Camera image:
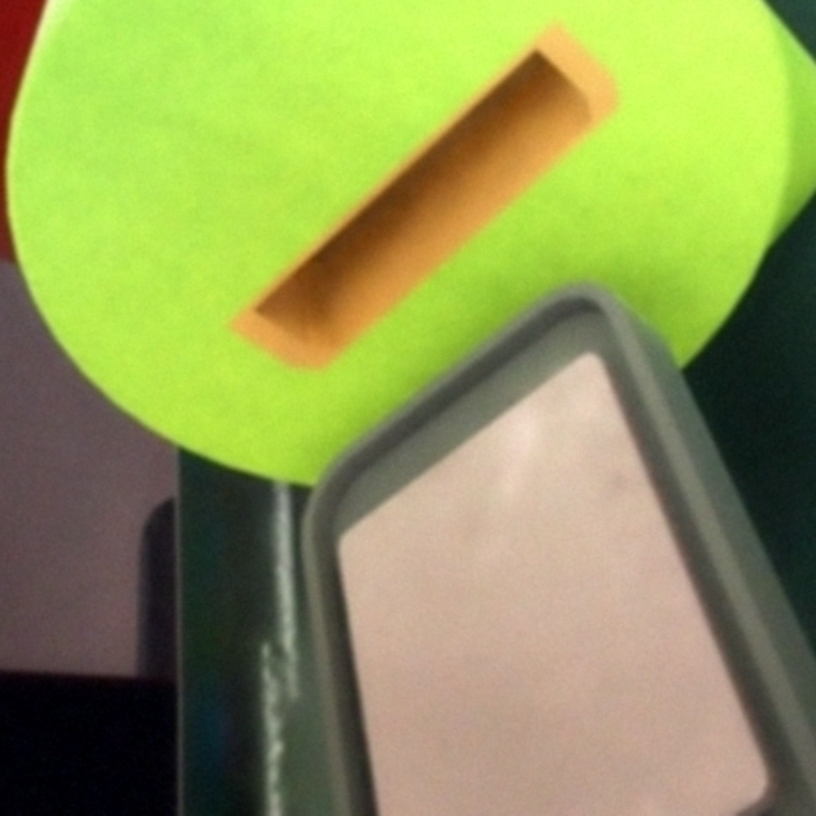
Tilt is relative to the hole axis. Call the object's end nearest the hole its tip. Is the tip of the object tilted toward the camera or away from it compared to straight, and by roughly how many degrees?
Toward the camera, 7°
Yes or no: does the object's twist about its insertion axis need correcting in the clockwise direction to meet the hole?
No
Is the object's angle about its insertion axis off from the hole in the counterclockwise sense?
No.
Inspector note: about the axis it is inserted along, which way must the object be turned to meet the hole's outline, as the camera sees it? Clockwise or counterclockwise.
counterclockwise
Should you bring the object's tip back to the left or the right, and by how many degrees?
The right, 2°
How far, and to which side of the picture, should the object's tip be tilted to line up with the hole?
2° to the right
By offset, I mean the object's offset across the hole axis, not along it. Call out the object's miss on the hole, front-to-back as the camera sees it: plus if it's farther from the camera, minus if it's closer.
+15 mm
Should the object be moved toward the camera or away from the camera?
toward the camera
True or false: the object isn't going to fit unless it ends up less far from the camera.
True
